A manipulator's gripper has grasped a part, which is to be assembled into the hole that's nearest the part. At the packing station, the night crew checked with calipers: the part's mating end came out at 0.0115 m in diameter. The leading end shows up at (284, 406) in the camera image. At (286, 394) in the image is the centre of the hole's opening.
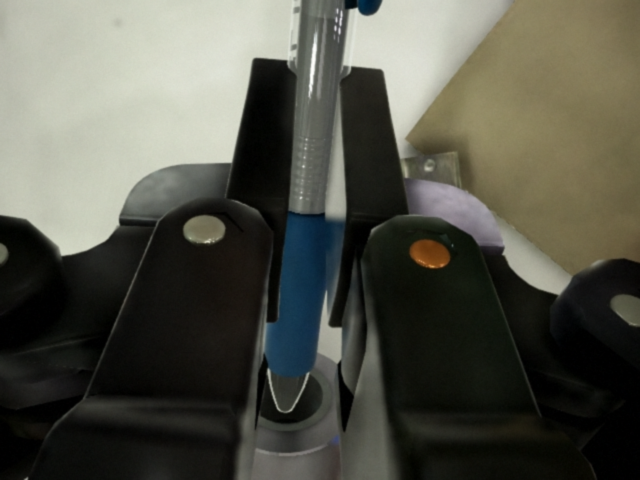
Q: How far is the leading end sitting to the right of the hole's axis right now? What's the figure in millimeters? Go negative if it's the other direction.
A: -0.3

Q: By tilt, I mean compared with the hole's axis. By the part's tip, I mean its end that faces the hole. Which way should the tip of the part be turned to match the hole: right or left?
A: Right

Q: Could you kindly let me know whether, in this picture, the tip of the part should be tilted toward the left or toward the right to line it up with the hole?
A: The tip should be tilted toward the right.

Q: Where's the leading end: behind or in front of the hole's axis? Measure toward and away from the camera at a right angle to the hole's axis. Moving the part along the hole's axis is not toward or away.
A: In front

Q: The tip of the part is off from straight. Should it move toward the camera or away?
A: toward

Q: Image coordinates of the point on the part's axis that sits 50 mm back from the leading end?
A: (304, 222)

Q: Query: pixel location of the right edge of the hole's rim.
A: (323, 394)

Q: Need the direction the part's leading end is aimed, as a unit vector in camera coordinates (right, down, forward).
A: [-0.11, 0.83, 0.55]

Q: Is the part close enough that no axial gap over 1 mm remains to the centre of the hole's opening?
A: Yes

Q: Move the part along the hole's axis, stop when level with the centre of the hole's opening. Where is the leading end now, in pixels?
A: (284, 407)

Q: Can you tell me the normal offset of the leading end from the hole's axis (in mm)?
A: 4.0 mm
